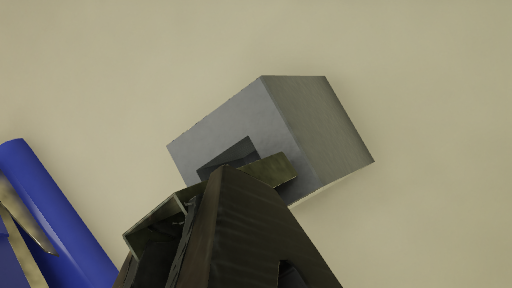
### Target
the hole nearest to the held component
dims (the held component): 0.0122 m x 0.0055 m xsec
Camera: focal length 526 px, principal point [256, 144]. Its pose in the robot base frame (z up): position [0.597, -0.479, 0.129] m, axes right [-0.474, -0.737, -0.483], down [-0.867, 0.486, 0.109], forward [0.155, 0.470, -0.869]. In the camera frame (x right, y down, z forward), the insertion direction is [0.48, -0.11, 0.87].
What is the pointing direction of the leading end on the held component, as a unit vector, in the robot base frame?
[0.04, -0.01, -1.00]
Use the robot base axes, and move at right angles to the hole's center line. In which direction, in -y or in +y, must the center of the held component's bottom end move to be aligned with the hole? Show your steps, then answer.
Move down in the image ≈ -3.7 mm, along [-0.98, 0.21, 0.00]
Move away from the camera ≈ 10.4 mm, along [0.21, 0.98, 0.00]
y: -3.7 × 0.21 + 10.4 × 0.98 = 9.4 mm
=> +y
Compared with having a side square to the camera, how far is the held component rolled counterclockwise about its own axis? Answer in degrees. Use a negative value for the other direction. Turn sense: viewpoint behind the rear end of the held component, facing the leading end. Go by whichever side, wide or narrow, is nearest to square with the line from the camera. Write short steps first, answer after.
Across its leading end, its midline runs from [259, 167] to [275, 191]
Square to the camera, that would run from [261, 166] to [273, 192]
So it's rolled about 10° counterclockwise
=> 10
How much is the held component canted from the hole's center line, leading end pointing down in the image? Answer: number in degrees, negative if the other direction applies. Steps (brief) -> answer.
Leading end at [267, 179]
30 mm back along its center line: [174, 223]
If it were straight, that would be at [170, 214]
The difference has a component of 9.3 px down in the image
At about 6.97 px/mm, that's 9.3 / 6.97 = 1.3 mm
Its rear end leans asin(1.3 / 30) = 2° that way, so its leading end points up in the image
=> -2
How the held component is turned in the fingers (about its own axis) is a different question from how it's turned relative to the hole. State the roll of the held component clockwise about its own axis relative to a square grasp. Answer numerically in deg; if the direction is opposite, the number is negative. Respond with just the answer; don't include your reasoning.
-1
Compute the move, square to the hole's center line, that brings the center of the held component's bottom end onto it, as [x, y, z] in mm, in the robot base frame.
[5.8, 9.4, 0.0]
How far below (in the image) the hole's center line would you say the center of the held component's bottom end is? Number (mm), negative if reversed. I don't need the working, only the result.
3.7
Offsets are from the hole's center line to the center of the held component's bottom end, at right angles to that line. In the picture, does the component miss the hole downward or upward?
It misses downward in the picture.
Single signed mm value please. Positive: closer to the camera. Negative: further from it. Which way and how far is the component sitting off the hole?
10.4
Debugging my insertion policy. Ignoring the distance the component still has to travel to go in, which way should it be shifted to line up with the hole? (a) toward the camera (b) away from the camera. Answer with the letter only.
b
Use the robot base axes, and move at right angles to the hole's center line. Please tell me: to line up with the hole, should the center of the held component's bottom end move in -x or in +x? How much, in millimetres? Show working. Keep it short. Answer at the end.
Move down in the image ≈ -3.7 mm, along [-0.98, 0.21, 0.00]
Move away from the camera ≈ 10.4 mm, along [0.21, 0.98, 0.00]
x: -3.7 × -0.98 + 10.4 × 0.21 = 5.8 mm
=> 5.8 mm +x
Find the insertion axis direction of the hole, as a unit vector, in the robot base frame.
[0.00, 0.00, -1.00]
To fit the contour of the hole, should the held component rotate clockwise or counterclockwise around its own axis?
clockwise
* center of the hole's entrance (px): [231, 172]
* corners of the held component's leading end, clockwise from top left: [238, 183], [282, 150], [298, 174], [253, 207]
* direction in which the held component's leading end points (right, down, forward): [0.47, -0.15, 0.87]
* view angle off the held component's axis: 30 deg
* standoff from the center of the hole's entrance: 4.4 mm
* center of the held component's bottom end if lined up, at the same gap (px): [219, 175]
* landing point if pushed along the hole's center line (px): [277, 175]
